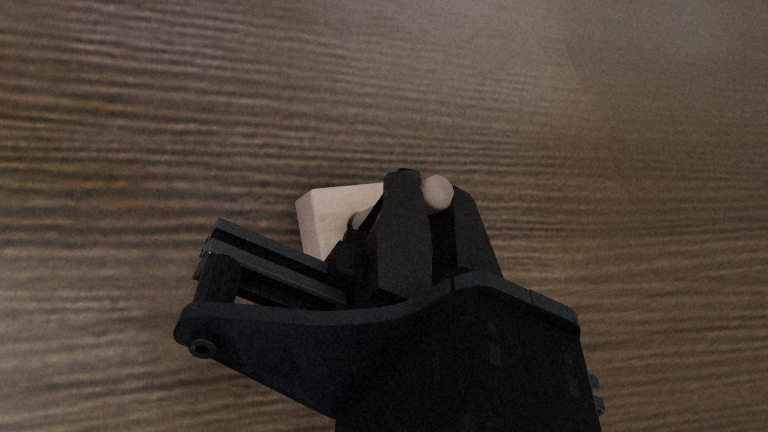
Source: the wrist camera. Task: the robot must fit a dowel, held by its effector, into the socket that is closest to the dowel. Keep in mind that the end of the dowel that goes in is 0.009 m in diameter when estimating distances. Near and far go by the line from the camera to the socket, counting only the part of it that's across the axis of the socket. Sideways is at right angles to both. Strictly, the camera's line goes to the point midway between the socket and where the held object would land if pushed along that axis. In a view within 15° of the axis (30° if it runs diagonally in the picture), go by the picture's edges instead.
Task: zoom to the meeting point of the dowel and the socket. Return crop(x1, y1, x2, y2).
crop(310, 170, 410, 270)
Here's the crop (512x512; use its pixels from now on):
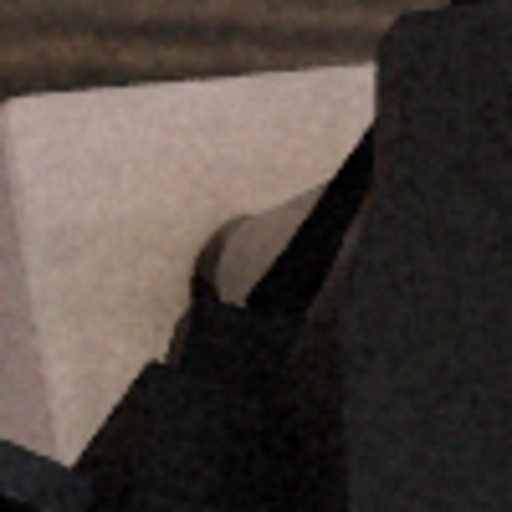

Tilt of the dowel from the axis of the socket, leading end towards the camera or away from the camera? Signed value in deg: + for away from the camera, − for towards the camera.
3.2

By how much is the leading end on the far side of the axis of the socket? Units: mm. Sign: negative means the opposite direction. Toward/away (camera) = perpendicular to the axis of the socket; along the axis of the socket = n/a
-0.3

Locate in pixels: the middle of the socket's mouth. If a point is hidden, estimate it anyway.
[268, 293]

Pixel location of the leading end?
[284, 283]

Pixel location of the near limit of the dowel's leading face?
[223, 313]

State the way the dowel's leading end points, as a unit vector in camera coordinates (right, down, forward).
[-0.39, 0.19, 0.90]

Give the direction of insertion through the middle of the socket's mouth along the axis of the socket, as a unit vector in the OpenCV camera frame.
[-0.44, 0.21, 0.87]

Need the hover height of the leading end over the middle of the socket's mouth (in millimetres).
3.2 mm

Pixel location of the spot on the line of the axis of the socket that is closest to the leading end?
[289, 283]

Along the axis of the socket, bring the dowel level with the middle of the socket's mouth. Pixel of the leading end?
[263, 294]

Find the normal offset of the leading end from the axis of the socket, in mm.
0.3 mm
